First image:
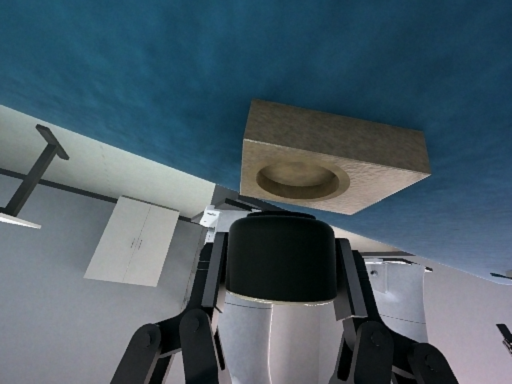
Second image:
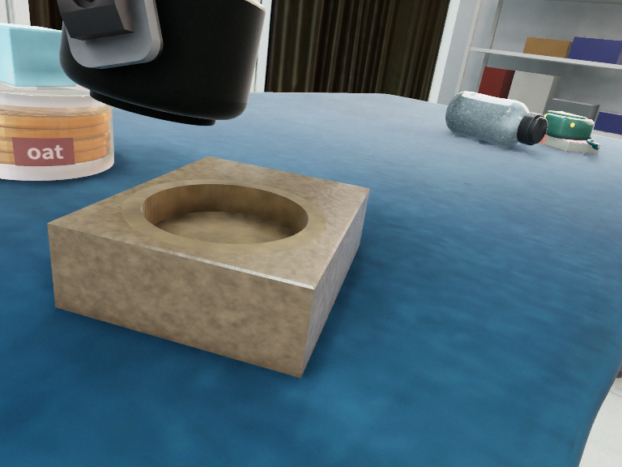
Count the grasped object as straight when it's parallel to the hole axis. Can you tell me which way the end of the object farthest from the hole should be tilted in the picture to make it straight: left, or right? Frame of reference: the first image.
Left
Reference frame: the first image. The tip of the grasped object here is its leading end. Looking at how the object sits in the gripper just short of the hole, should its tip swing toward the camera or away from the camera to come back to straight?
Its tip should swing 8° away from the camera.
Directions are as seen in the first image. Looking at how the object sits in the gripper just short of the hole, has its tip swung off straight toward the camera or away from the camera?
Its tip has swung 8° toward the camera.
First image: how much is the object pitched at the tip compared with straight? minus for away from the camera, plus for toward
+8°
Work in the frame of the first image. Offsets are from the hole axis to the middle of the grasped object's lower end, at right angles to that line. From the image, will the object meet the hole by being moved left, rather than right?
No
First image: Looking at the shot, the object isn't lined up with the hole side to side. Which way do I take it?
Right
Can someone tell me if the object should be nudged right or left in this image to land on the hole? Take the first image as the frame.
It should be nudged right.
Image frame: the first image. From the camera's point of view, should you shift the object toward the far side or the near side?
The far side
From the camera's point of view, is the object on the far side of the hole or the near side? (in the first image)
The near side
